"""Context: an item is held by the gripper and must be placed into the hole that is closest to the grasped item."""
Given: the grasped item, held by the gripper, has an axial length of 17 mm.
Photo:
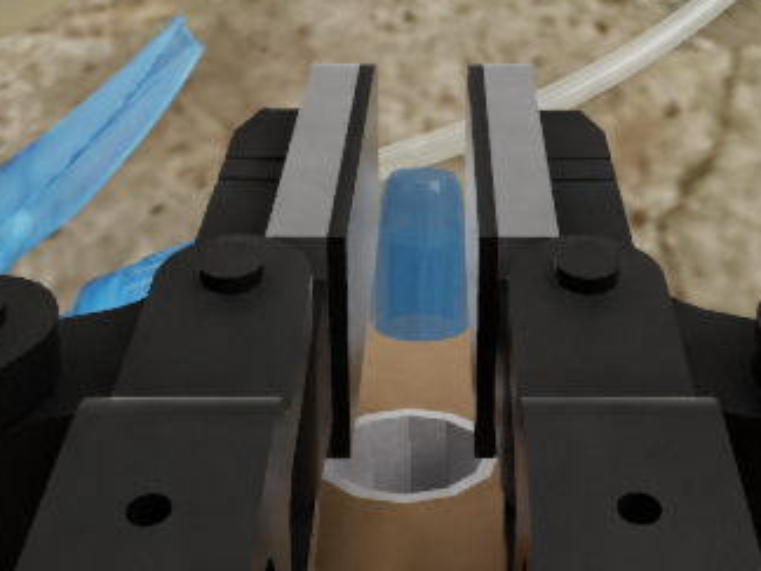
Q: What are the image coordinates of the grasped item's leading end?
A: [420, 325]

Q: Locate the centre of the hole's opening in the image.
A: [407, 452]

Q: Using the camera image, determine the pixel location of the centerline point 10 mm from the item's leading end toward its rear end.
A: [421, 236]

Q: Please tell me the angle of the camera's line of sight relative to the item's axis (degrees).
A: 71 deg

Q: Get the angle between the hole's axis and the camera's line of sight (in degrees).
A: 62 deg

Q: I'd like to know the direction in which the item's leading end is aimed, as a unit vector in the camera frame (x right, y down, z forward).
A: [-0.01, 1.00, 0.05]

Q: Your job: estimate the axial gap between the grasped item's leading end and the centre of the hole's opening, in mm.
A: 13.9 mm

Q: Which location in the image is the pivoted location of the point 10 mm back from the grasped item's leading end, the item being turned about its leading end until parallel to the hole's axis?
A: [420, 239]

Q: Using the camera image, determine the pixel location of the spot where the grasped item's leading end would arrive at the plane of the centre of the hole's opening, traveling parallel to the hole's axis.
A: [421, 443]

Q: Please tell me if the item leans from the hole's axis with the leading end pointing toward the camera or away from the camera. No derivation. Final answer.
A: Toward

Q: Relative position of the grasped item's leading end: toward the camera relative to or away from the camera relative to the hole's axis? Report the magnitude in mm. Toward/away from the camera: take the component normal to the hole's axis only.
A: Away, 2.0 mm

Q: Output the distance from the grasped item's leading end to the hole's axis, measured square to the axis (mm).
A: 2.6 mm
